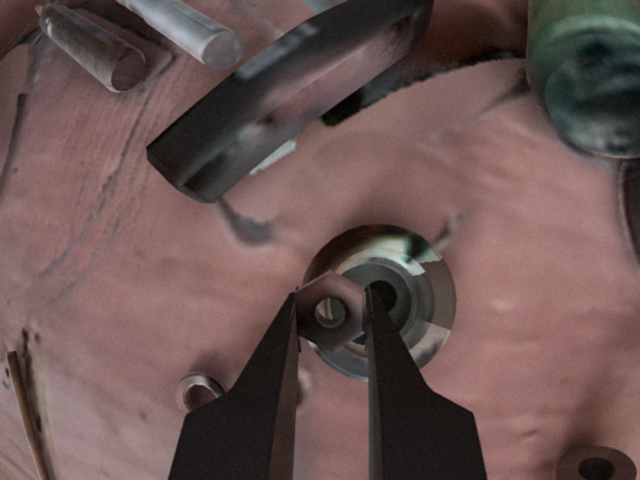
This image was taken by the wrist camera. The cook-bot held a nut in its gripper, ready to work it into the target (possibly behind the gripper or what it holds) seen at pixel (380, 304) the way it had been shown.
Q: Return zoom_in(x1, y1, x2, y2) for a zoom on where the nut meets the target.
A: zoom_in(180, 160, 480, 460)
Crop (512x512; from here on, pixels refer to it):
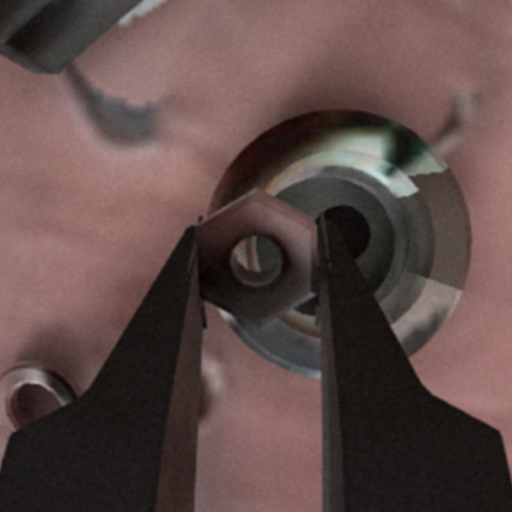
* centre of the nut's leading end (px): (258, 248)
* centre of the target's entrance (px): (342, 245)
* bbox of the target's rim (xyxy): [248, 152, 433, 337]
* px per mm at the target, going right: 7.4
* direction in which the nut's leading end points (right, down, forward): [0.06, 0.03, 1.00]
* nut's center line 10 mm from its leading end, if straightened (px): (255, 252)
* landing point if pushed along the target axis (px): (259, 247)

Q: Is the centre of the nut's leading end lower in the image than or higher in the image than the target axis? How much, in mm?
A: 0 mm

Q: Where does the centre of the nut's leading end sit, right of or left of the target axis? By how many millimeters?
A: left, 11 mm

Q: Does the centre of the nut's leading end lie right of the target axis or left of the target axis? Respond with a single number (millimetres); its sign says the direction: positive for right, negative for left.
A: -11

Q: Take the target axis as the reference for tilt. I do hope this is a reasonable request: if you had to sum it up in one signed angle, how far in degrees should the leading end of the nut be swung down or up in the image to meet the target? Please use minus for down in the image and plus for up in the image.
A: -7°

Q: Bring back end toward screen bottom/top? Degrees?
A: Toward screen top, 7°

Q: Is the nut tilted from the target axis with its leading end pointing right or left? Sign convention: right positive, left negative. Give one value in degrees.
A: 0
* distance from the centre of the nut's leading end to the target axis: 11 mm
